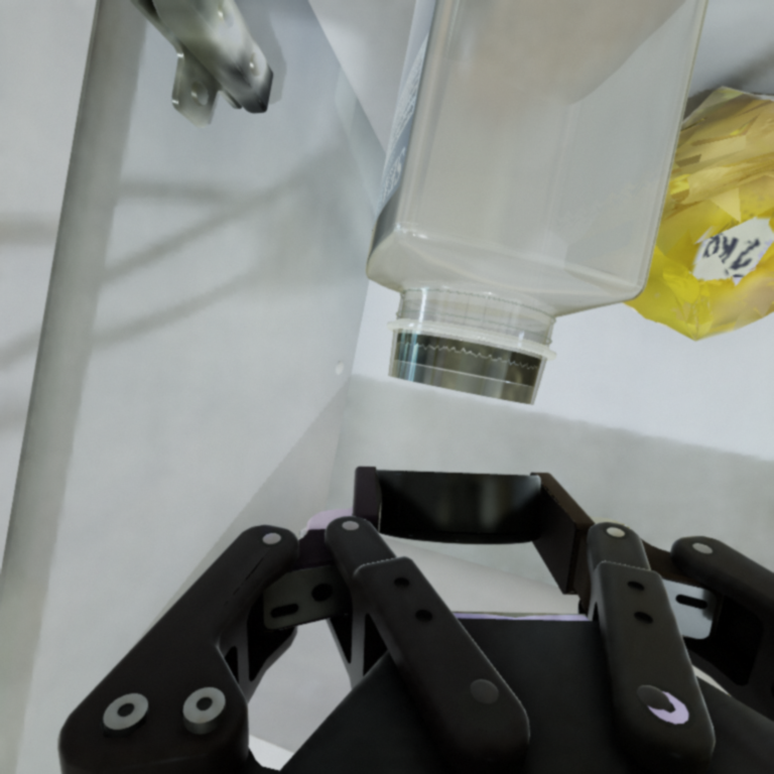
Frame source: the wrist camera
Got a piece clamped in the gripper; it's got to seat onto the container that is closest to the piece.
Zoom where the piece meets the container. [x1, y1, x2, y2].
[330, 250, 660, 580]
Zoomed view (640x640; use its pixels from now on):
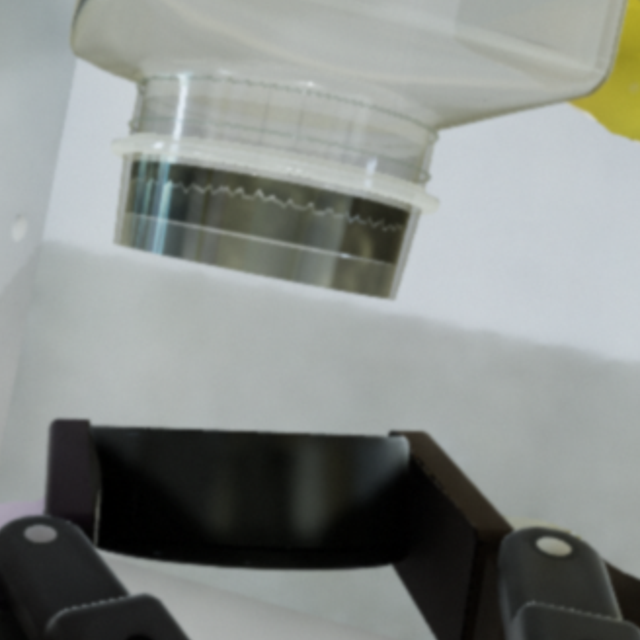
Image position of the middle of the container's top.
[251, 270]
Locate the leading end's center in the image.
[242, 430]
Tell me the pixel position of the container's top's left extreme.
[113, 243]
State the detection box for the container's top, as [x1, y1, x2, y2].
[112, 243, 396, 300]
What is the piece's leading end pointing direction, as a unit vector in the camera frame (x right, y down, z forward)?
[0.04, -0.98, 0.17]
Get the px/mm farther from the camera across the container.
0.1
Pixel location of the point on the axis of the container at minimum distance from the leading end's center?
[219, 425]
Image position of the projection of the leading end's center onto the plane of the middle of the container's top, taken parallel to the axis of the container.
[274, 275]
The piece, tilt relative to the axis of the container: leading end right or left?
left
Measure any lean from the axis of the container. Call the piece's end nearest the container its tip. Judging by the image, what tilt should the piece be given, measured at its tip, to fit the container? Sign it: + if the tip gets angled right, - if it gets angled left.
11°
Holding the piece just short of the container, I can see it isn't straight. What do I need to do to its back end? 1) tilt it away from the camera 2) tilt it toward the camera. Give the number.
1
